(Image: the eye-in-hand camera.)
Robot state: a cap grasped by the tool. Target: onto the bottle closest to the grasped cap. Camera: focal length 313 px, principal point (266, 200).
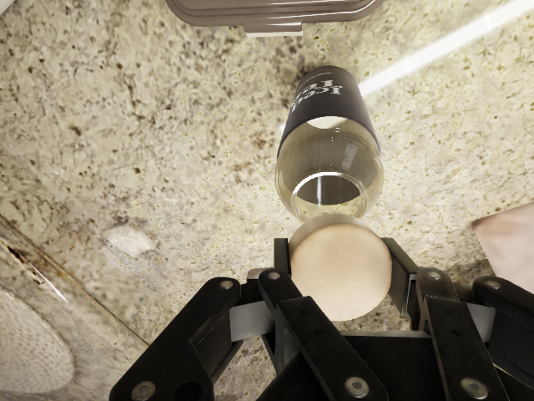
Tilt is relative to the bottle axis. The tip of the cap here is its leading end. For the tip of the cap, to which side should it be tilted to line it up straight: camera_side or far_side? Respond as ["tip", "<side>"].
["tip", "camera_side"]
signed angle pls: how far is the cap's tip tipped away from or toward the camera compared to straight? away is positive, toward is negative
+19°
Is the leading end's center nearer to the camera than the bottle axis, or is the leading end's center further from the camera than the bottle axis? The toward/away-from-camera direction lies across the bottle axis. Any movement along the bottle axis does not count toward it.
further
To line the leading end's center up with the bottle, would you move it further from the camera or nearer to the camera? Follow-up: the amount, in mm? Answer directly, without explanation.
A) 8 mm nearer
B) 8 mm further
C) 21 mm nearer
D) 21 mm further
C
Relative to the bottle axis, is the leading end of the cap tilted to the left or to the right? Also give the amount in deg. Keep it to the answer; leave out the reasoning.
10° left
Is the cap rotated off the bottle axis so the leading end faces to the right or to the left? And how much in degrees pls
10° left
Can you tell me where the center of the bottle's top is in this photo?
(327, 204)
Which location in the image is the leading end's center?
(332, 257)
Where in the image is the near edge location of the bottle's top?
(327, 171)
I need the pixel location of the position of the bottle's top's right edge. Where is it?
(367, 204)
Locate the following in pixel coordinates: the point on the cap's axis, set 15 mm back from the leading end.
(337, 269)
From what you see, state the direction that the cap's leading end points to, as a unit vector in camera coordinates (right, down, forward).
[0.02, -0.22, 0.97]
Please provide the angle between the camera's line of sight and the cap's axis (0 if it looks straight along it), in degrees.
25
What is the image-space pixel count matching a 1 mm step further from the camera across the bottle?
1.5
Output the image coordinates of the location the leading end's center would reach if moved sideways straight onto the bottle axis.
(328, 226)
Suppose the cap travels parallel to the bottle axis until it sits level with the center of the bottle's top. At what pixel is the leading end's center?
(331, 234)
